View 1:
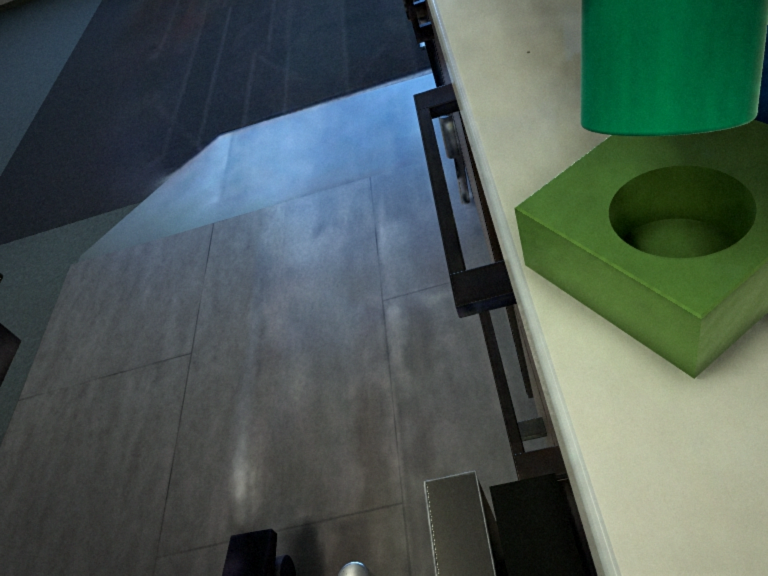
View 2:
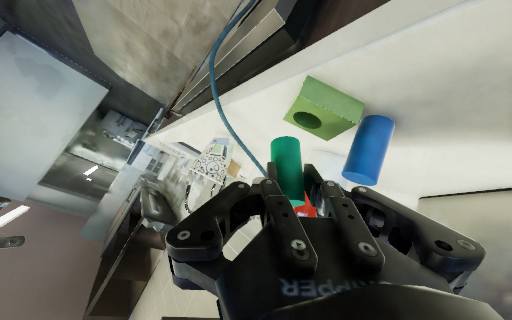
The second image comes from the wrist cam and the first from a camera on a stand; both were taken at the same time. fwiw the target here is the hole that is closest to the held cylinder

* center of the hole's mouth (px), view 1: (679, 209)
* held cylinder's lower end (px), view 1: (664, 121)
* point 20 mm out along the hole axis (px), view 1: (684, 138)
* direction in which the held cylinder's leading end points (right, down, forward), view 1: [0.11, 0.92, 0.38]
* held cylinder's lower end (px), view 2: (284, 143)
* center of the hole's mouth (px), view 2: (307, 120)
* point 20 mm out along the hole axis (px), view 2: (299, 137)
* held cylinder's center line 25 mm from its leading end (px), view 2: (286, 166)
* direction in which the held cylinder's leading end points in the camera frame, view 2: [0.02, -0.90, 0.43]
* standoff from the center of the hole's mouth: 32 mm
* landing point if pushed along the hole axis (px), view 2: (296, 117)
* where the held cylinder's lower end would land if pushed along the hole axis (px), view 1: (659, 241)
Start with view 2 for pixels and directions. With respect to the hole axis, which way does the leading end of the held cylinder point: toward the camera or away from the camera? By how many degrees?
12° away
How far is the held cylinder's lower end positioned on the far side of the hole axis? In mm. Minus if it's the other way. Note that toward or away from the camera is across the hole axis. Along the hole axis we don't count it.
+2
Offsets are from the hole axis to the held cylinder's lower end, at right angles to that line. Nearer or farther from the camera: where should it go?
nearer
